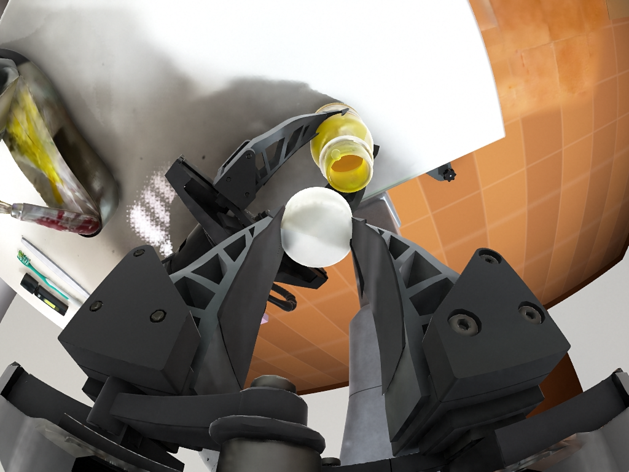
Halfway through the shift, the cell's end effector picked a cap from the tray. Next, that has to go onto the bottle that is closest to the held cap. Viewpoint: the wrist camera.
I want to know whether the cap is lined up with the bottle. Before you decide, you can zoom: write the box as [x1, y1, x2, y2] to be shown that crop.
[260, 110, 470, 320]
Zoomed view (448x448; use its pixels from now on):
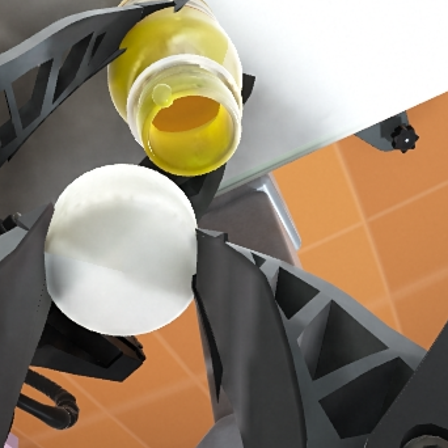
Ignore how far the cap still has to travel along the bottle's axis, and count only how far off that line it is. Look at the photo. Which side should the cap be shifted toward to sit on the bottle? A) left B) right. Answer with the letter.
B
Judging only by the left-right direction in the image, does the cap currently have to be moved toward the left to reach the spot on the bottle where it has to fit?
No
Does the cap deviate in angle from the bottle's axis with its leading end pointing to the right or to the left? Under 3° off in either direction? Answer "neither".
neither
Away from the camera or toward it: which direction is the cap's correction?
Toward the camera.
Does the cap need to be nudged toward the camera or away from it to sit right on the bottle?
Toward it
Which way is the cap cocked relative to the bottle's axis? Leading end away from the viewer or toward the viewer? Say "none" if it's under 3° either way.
Away
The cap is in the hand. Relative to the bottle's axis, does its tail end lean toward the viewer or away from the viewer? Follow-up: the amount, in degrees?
13° toward
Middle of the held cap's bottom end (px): [123, 233]
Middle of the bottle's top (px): [190, 133]
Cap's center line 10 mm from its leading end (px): [122, 255]
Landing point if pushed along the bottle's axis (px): [118, 156]
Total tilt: 13°
